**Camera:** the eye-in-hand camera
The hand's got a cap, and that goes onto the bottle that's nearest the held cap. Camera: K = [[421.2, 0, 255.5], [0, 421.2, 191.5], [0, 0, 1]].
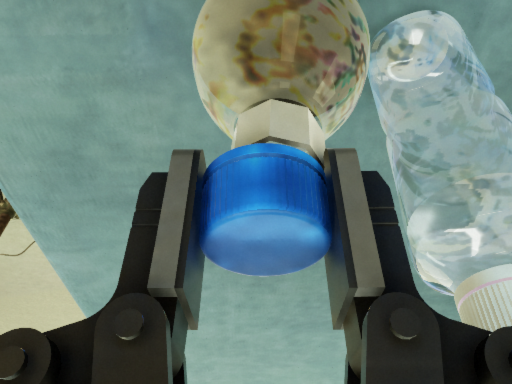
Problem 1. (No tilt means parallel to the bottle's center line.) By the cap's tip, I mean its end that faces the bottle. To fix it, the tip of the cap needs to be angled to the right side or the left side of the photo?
It needs to be angled to the right side.
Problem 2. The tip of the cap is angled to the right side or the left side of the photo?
It is angled to the left side.
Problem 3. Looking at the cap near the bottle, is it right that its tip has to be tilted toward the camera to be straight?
No
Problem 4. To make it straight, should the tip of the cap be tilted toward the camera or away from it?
The tip should be tilted 5° away from the camera.
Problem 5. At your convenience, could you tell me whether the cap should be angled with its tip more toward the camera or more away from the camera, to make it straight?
Away
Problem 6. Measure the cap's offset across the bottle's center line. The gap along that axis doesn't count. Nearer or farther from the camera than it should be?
farther
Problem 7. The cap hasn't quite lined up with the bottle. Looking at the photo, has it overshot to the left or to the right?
It has overshot to the left.
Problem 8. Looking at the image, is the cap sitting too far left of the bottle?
Yes
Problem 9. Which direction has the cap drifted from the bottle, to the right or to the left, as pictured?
It has drifted to the left.
